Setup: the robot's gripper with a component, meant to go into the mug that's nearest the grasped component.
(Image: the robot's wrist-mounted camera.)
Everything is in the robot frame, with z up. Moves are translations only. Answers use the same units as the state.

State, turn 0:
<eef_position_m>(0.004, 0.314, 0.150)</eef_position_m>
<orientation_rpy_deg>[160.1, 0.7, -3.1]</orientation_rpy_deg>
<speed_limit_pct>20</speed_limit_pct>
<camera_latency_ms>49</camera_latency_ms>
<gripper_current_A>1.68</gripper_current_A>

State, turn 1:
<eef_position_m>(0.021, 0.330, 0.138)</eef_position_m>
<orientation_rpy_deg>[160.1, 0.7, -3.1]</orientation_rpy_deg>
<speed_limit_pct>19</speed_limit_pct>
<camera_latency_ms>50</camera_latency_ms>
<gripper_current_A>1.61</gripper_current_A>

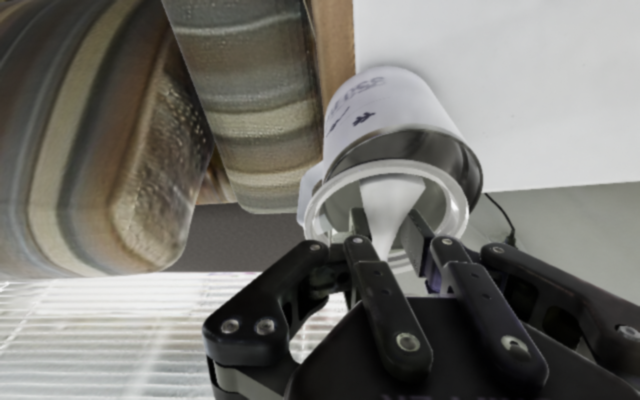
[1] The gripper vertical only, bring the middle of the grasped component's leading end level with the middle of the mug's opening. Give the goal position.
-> (0.021, 0.330, 0.136)
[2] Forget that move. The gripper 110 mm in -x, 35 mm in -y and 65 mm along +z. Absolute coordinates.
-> (-0.089, 0.295, 0.203)
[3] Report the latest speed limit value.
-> 19%
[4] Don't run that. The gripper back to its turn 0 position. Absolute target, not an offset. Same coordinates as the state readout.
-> (0.004, 0.314, 0.150)
